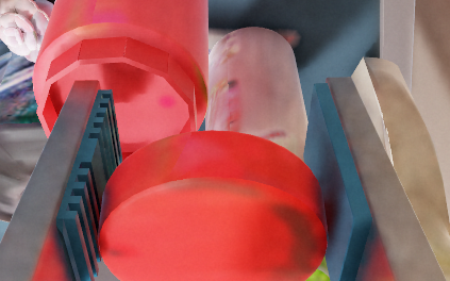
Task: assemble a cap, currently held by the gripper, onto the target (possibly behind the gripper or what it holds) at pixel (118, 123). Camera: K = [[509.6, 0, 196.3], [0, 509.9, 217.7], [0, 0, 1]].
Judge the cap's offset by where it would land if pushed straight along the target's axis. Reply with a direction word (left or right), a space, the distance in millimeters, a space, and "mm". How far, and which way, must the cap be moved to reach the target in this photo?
left 23.6 mm
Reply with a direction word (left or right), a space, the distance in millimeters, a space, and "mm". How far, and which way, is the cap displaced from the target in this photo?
right 23.6 mm
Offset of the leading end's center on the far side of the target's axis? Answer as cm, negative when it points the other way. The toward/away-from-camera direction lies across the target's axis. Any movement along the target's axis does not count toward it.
-0.58
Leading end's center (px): (212, 209)
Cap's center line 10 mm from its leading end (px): (212, 247)
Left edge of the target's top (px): (37, 117)
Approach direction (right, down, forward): [0.01, -0.80, 0.60]
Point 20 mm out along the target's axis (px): (109, 181)
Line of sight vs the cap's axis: 51°
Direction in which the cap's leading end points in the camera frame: [0.02, -0.78, 0.62]
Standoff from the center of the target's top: 3.10 cm
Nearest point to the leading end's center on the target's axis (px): (104, 218)
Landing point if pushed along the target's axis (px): (210, 114)
